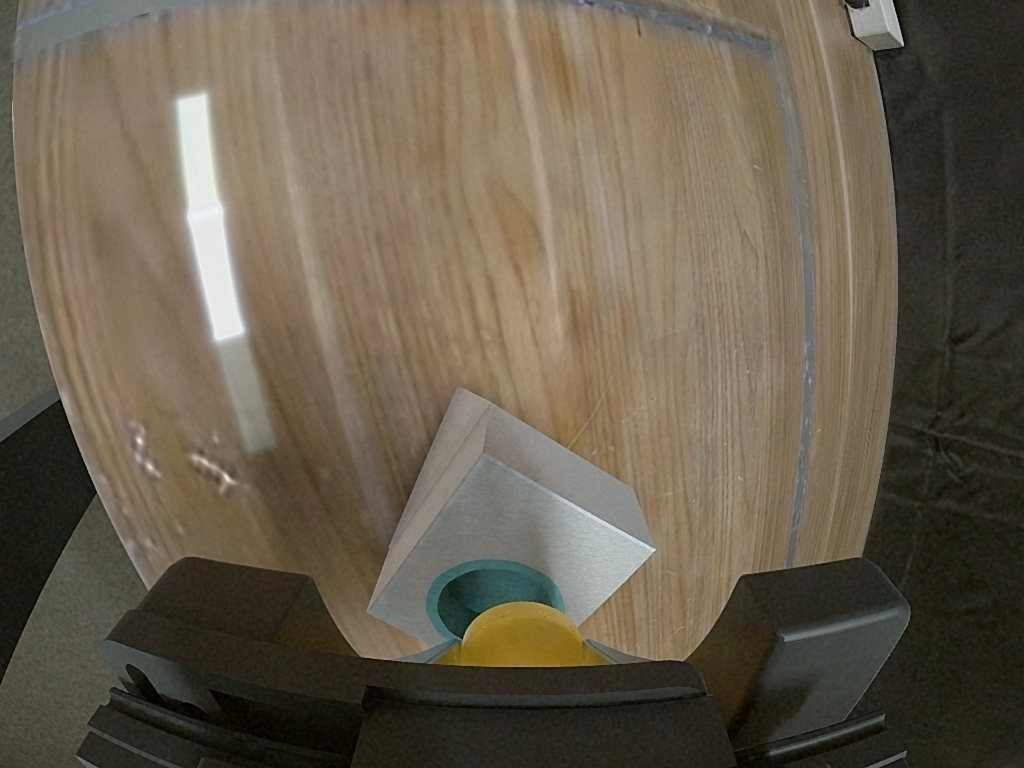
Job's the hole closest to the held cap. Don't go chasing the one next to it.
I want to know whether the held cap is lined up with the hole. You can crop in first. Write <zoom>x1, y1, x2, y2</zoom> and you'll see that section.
<zoom>410, 498, 680, 768</zoom>
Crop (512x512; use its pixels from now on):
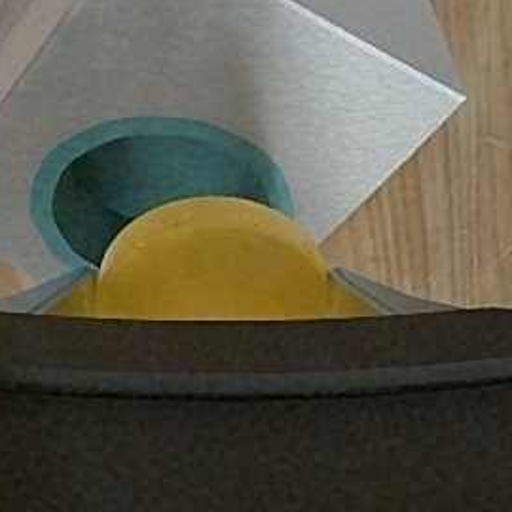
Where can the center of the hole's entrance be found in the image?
(160, 215)
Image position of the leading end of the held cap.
(212, 289)
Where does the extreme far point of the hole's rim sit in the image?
(160, 284)
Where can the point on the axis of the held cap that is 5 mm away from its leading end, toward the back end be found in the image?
(213, 305)
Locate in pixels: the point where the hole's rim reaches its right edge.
(271, 217)
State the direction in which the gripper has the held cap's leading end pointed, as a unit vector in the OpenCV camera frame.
[0.02, -0.10, 0.99]
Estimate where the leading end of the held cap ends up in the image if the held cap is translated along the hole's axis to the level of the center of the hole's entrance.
(213, 217)
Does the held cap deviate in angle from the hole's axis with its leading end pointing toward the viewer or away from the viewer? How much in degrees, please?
13 degrees away
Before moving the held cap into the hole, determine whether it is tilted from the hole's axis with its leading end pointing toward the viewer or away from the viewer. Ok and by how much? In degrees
13 degrees away
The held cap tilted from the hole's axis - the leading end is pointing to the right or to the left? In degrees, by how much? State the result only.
0 degrees
